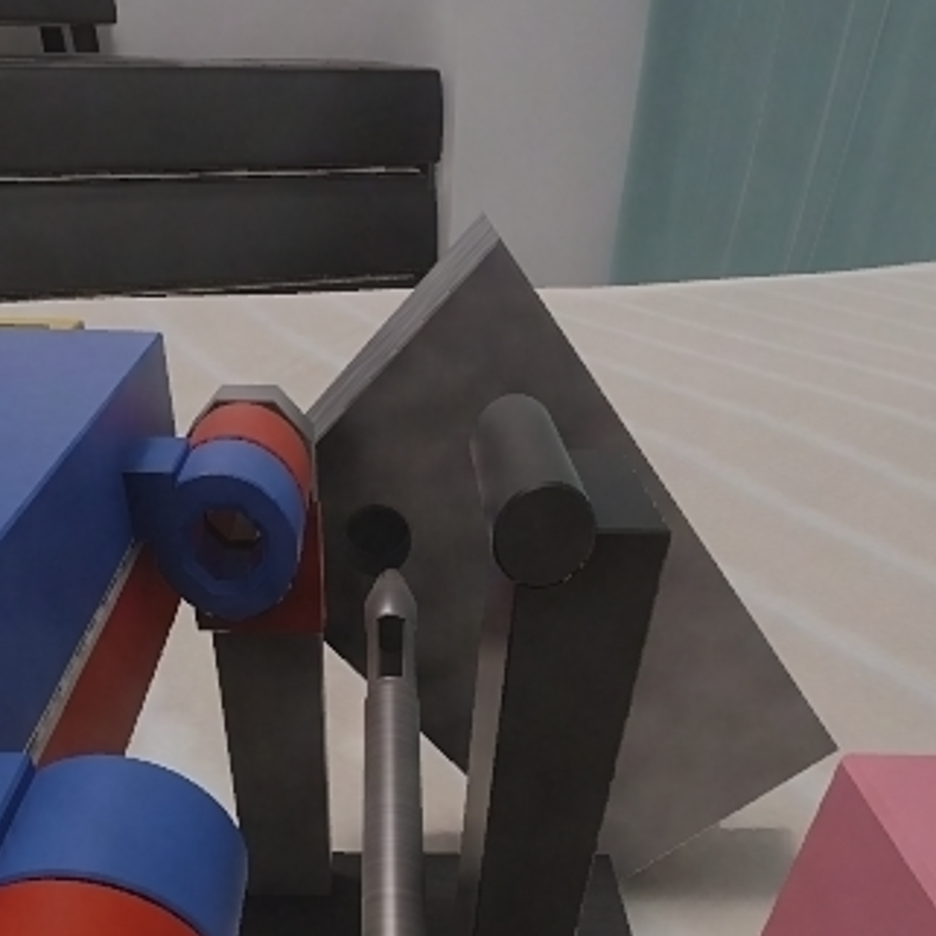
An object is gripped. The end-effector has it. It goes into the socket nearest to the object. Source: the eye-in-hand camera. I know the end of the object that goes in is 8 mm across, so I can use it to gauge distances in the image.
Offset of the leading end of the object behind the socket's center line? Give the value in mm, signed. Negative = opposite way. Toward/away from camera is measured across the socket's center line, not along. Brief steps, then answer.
Leading end at [390, 578], socket at [376, 541]
Gap along the axis ≈ 16.4 mm
Pushed straight in, it lands at [389, 538]
Its miss has a component of 3.1 px toward the viewer
Scale that way ≈ 5.89 px/mm
Offset = 3.1 / 5.89 = 0.5 mm
Answer: -0.5

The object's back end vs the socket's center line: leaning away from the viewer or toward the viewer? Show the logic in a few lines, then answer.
If it were straight, the object would be seen about 23° from end-on
It's seen about 38° from end-on
Its back end leans 38 - 23 = 15° away from the viewer, so its leading end points toward the viewer
Answer: away

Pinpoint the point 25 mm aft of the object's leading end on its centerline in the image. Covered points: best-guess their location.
[391, 690]

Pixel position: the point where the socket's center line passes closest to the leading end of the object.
[375, 581]

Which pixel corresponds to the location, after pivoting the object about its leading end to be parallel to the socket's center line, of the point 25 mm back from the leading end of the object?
[391, 652]

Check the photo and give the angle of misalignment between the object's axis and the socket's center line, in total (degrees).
15
